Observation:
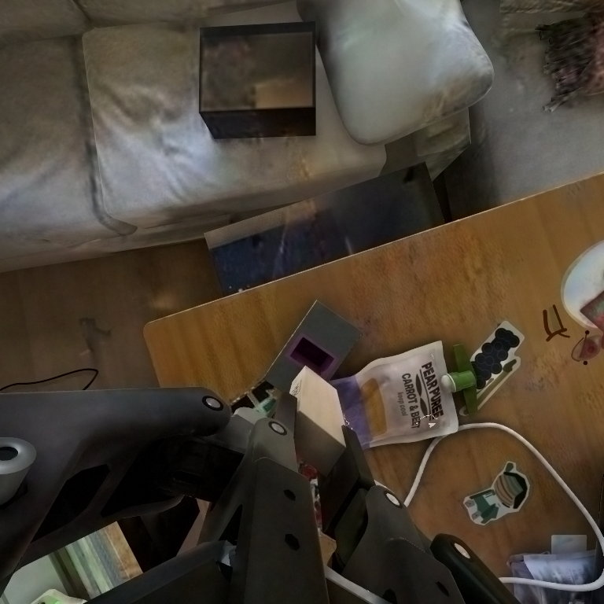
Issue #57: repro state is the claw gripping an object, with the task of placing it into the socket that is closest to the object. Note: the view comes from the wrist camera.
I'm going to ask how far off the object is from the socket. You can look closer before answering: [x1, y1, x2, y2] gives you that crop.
[220, 320, 370, 470]
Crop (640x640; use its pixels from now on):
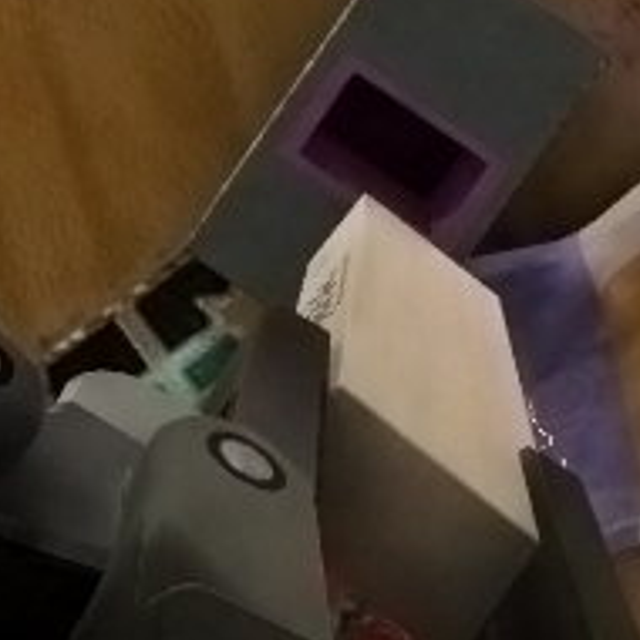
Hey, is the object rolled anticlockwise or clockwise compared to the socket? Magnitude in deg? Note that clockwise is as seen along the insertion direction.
4 degrees clockwise
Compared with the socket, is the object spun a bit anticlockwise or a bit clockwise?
clockwise
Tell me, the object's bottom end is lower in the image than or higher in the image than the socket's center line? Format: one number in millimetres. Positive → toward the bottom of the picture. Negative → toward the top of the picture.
10.2
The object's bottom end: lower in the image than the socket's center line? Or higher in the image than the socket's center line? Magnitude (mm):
10.2 mm lower
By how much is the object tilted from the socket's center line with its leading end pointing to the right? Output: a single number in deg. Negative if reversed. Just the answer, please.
1
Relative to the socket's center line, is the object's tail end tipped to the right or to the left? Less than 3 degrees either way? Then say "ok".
ok
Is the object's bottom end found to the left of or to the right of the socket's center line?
Right
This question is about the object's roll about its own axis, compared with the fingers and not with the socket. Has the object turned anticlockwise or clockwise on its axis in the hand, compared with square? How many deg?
7 degrees clockwise
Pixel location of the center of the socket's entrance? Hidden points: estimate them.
(393, 158)
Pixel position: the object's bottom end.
(403, 280)
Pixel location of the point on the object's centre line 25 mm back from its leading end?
(403, 338)
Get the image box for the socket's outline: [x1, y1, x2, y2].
[297, 71, 489, 246]
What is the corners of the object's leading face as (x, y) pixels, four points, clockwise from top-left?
(365, 191), (500, 297), (441, 370), (307, 264)
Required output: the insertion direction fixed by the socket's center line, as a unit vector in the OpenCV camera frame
[0.03, 0.00, 1.00]
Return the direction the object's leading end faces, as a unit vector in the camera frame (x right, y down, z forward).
[0.04, -0.01, 1.00]
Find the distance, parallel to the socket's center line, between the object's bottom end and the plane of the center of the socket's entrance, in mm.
Can't tell exactly when looking along the axis: about 28 to 51 mm. A look from the side would help.
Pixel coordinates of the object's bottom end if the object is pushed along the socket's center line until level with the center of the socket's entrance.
(401, 215)
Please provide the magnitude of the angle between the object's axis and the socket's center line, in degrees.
1
